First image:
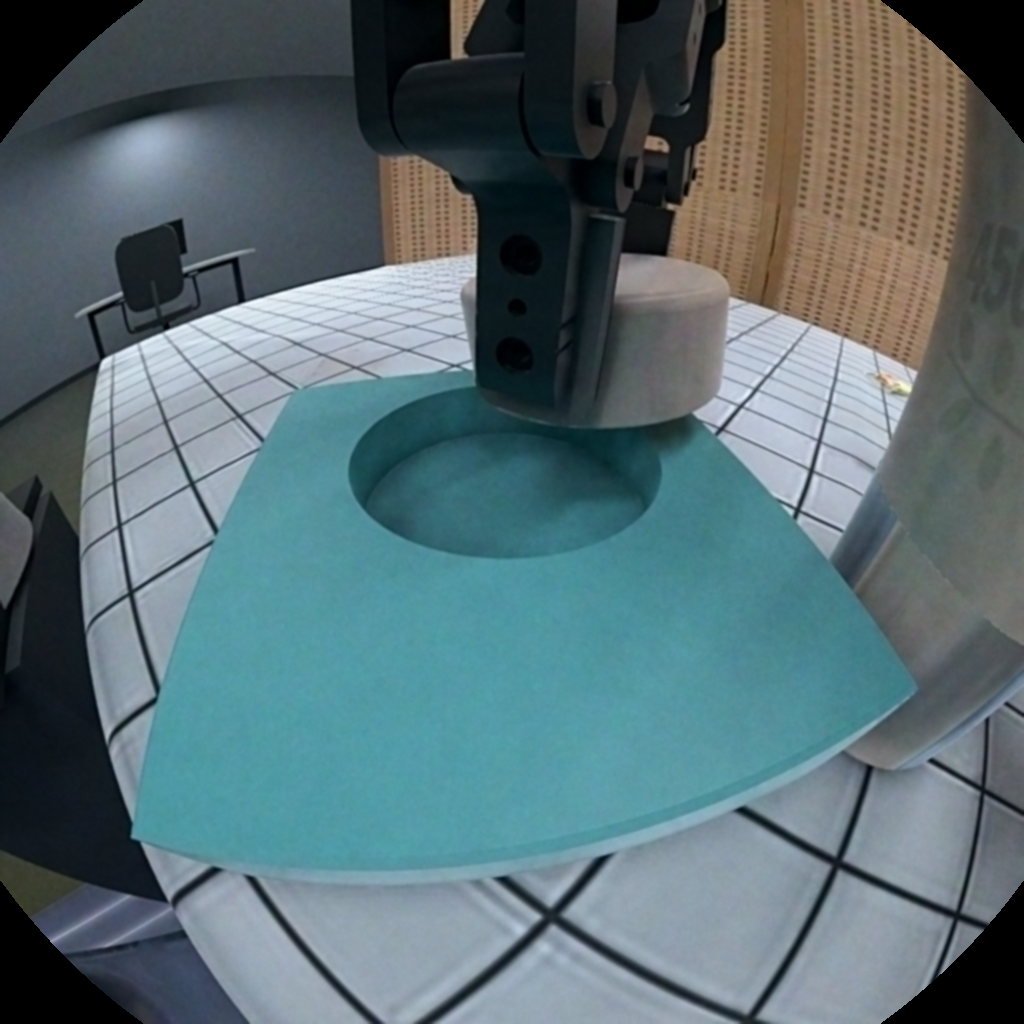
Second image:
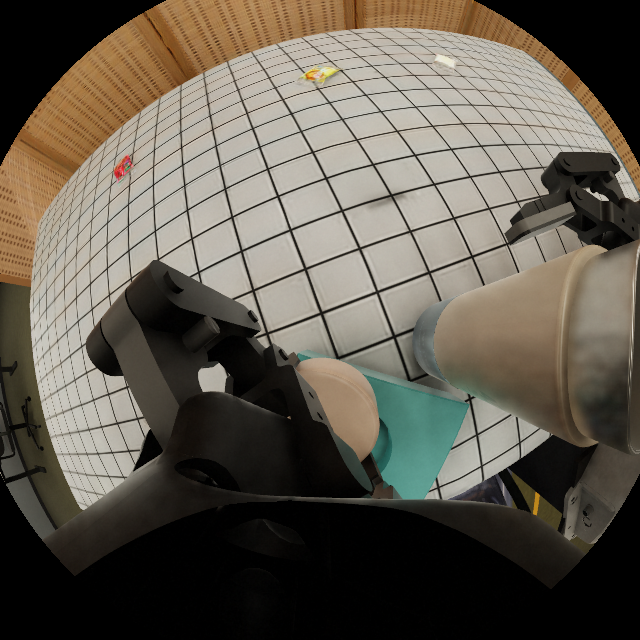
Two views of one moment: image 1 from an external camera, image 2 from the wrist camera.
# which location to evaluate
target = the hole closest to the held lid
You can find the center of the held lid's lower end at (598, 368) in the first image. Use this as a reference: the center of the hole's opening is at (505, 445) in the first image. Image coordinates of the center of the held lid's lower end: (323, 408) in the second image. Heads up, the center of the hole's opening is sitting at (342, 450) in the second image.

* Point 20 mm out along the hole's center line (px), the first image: (505, 357)
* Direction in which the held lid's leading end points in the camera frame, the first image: [0.13, 0.75, 0.65]
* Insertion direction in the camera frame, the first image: [-0.01, 0.77, 0.64]
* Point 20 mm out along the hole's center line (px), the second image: (341, 464)
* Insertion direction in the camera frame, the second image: [0.11, 0.06, 0.99]
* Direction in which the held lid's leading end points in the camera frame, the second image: [0.15, -0.08, 0.99]
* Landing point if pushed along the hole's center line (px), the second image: (324, 404)
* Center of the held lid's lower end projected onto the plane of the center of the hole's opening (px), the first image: (594, 398)

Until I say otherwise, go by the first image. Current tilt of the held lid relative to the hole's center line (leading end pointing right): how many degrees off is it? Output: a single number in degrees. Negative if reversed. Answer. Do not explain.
8

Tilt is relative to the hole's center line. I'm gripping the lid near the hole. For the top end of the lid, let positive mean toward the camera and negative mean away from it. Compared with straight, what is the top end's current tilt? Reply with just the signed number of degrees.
2

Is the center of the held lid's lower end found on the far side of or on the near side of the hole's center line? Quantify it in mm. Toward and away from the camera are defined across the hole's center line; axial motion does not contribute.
28 mm to the far side

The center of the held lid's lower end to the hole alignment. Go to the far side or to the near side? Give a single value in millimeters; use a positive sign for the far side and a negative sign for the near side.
-28

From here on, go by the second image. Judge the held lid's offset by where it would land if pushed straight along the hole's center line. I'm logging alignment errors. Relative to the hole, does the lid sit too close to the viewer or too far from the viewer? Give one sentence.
It sits too close to the viewer.
